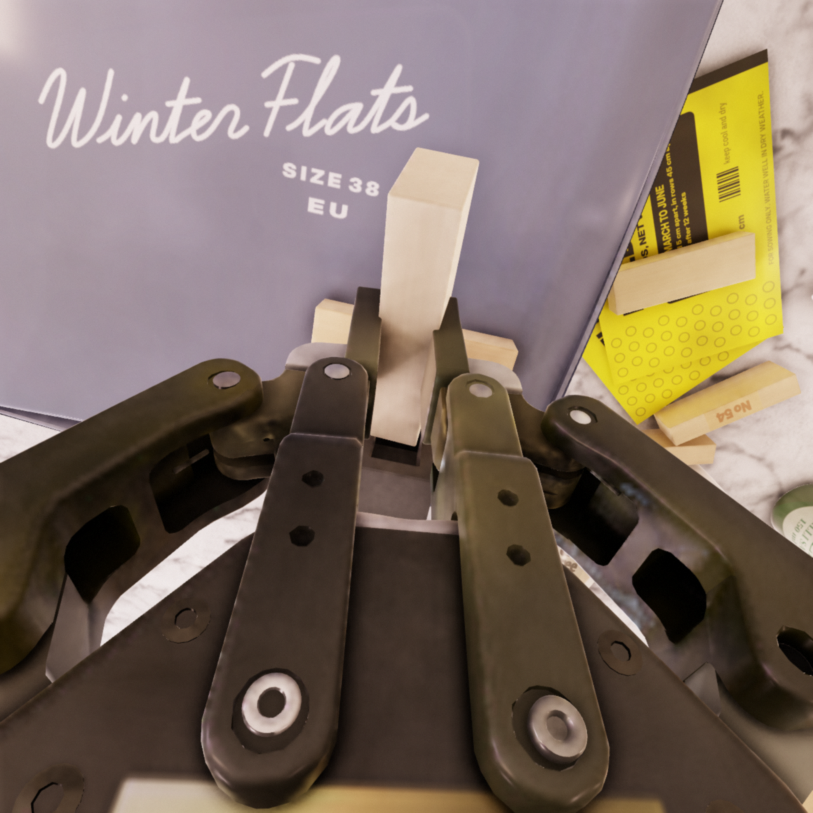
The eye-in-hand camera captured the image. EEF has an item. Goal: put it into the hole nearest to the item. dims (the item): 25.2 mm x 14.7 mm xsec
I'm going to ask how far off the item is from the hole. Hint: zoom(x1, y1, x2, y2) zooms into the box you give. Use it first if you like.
zoom(210, 120, 640, 550)
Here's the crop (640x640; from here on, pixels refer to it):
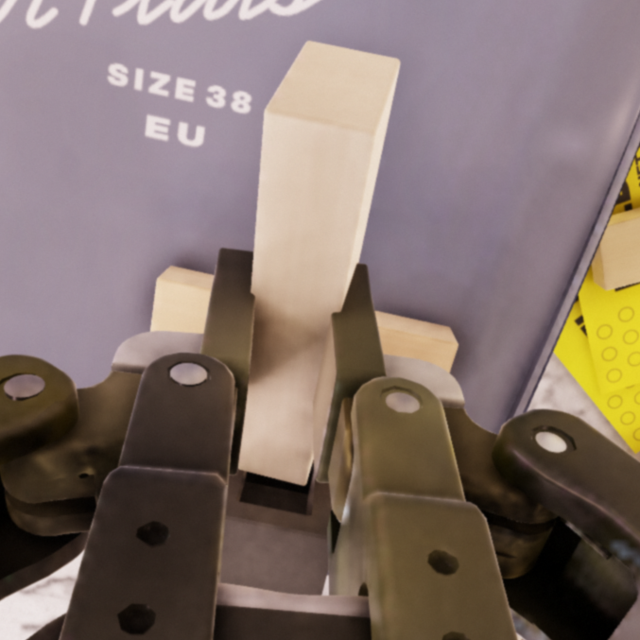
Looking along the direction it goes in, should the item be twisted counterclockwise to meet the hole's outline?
Yes.
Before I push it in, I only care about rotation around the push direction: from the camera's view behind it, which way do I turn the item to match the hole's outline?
Counterclockwise
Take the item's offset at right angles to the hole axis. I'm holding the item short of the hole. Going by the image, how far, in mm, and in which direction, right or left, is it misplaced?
0.6 mm, left
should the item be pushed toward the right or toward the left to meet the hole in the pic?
toward the right
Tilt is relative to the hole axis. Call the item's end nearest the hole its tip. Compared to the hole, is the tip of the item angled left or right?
Right.
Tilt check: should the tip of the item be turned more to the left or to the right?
left
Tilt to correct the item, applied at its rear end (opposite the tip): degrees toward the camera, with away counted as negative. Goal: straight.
-23°
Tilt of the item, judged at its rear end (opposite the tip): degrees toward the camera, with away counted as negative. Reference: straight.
23°
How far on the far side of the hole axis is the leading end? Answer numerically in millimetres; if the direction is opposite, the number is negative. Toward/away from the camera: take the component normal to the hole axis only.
6.1
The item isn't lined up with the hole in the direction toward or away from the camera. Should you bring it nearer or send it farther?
Nearer
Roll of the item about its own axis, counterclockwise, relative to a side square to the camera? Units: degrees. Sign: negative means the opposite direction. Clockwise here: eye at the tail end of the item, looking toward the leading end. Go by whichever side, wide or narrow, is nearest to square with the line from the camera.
-7
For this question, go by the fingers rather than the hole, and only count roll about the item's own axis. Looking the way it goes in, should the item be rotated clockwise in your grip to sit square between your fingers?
No
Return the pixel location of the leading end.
(285, 434)
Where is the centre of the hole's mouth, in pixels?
(279, 477)
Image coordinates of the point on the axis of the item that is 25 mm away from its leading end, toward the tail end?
(298, 350)
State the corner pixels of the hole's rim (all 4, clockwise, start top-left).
(251, 443), (317, 456), (311, 516), (235, 500)
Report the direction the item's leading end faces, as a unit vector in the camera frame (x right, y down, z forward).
[-0.10, 0.66, 0.75]
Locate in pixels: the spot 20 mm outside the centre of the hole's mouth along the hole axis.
(297, 392)
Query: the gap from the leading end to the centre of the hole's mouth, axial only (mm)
7.2
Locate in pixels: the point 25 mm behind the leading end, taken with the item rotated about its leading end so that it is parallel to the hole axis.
(308, 326)
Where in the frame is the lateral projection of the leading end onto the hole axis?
(285, 447)
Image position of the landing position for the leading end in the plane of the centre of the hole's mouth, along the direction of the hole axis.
(279, 463)
